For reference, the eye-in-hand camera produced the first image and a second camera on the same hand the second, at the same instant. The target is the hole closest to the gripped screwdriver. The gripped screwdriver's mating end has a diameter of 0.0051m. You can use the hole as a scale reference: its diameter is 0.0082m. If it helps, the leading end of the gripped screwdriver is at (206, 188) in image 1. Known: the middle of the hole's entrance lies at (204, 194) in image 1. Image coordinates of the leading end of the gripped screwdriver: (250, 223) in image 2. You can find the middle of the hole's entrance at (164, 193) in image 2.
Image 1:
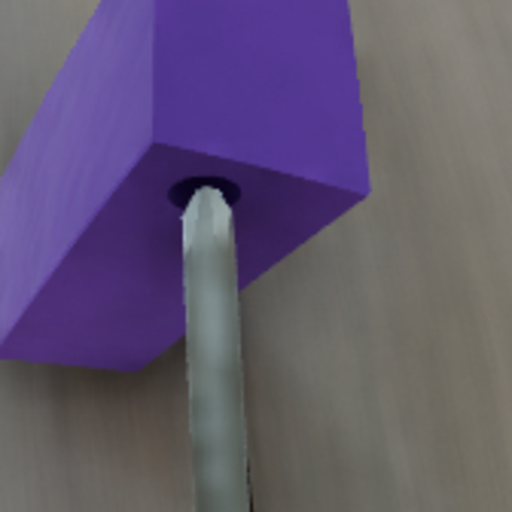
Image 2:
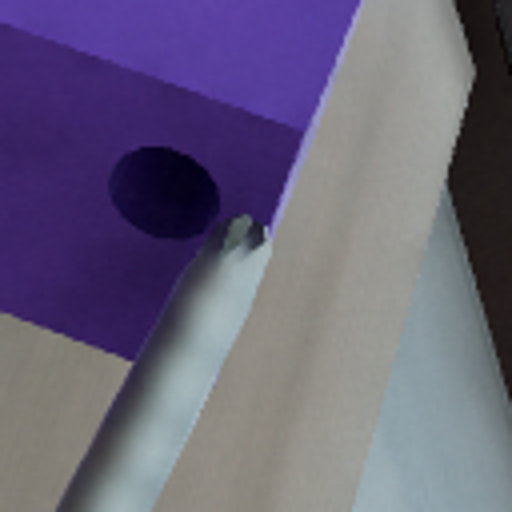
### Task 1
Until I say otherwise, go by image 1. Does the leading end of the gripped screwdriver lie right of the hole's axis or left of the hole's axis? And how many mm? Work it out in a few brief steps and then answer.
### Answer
Leading end at (206, 188), hole at (204, 194)
Gap along the axis ≈ 3.4 mm
Pushed straight in, it lands at (206, 160)
Its miss has a component of 2.7 px right
Scale that way ≈ 9.31 px/mm
Offset = 2.7 / 9.31 = 0.3 mm
Answer: Right, 0.3 mm

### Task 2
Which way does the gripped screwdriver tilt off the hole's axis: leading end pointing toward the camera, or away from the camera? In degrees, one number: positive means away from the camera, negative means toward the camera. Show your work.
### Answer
Leading end at (206, 188)
30 mm back along its center line: (219, 475)
If it were straight, that would be at (215, 471)
The difference has a component of 4.5 px away from the camera
At about 2.22 px/mm, that's 4.5 / 2.22 = 2.0 mm
Its back end leans asin(2.0 / 30) = 4° that way, so its leading end points toward the camera
Answer: -4

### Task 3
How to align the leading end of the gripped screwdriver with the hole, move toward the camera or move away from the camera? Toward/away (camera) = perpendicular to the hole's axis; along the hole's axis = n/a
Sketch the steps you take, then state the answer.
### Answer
Image 1: leading end at (206, 188), hole at (204, 194)
Image 2: leading end at (250, 223), hole at (164, 193)
Let g be the gap along the axis, d the offset away from image 1's camera, and s the offset to the right in image 1
s ≈ 0.3 mm
In image 1 it looks -0.6 mm out along the axis: 0.87 g + 0.5 d = -0.6
In image 2 it looks 6.2 mm across the axis (right is positive): -0.84 d + 0.54 s = 6.2
Solving: g = 3.4 mm, d = -7.2 mm
Answer: Away
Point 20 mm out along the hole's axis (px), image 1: (209, 360)
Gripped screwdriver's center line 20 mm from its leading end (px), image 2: (153, 411)
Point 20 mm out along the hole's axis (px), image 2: (80, 370)
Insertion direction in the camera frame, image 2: [0.35, -0.60, 0.72]
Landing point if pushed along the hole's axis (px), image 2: (262, 194)
